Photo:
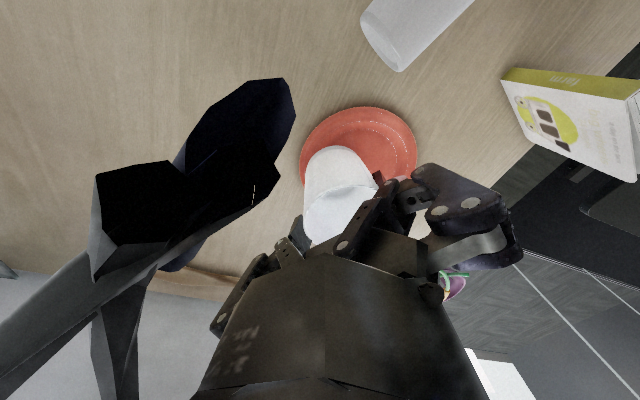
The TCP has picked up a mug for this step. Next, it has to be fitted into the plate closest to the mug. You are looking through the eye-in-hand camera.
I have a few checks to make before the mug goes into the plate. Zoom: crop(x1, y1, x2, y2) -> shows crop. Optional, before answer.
crop(180, 20, 470, 310)
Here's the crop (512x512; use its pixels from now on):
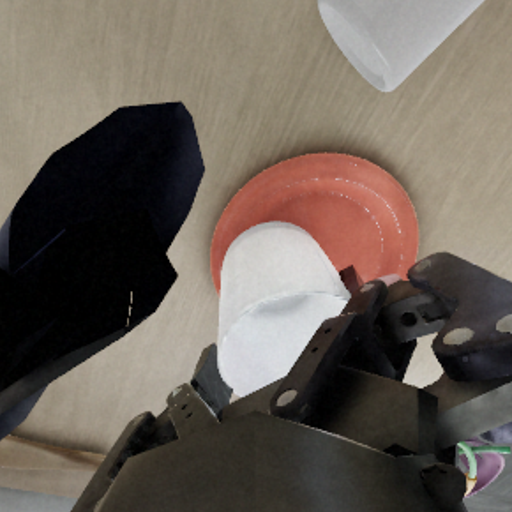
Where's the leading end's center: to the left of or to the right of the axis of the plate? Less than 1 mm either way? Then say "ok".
Left
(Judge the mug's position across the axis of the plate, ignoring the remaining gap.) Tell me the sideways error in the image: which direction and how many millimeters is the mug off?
Left, 27.1 mm
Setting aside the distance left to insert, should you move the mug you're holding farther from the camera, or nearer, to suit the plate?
Farther
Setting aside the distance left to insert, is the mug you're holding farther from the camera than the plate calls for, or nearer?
Nearer
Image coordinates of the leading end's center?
[271, 268]
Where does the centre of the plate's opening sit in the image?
[315, 267]
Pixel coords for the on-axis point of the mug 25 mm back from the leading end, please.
[277, 289]
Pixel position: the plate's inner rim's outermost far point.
[332, 330]
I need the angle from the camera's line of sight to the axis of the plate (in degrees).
31
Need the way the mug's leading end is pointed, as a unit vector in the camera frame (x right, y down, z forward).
[-0.07, -0.59, 0.80]
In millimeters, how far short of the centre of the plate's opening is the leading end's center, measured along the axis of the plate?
3.6 mm
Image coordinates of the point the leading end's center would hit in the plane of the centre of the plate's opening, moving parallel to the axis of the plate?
[271, 266]
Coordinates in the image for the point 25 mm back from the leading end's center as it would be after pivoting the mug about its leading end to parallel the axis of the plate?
[276, 289]
